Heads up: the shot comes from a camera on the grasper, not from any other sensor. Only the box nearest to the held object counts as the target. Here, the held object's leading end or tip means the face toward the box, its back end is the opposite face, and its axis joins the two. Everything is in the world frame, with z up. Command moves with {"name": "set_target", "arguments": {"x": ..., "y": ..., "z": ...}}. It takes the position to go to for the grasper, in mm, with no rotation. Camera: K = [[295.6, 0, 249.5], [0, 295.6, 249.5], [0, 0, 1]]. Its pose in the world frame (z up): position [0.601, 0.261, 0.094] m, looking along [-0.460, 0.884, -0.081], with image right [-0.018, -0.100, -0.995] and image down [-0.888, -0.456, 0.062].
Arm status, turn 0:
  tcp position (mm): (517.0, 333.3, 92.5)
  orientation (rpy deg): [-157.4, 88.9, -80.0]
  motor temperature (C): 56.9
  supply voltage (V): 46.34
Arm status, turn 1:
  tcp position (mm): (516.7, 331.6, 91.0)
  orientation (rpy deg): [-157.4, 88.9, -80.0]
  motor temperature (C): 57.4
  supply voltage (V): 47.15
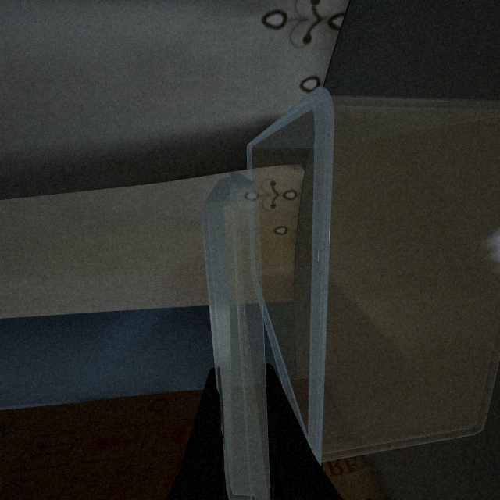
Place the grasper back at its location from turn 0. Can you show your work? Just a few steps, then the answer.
Now at (516.7, 331.6, 91.0)
Move by (0.3, 1.7, 1.5)
x: 516.7 + 0.3 = 517.0
y: 331.6 + 1.7 = 333.3
z: 91.0 + 1.5 = 92.5
Final answer: {"name": "set_target", "arguments": {"x": 517.0, "y": 333.3, "z": 92.5}}

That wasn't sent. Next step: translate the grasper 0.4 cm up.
{"name": "set_target", "arguments": {"x": 516.7, "y": 331.6, "z": 95.0}}
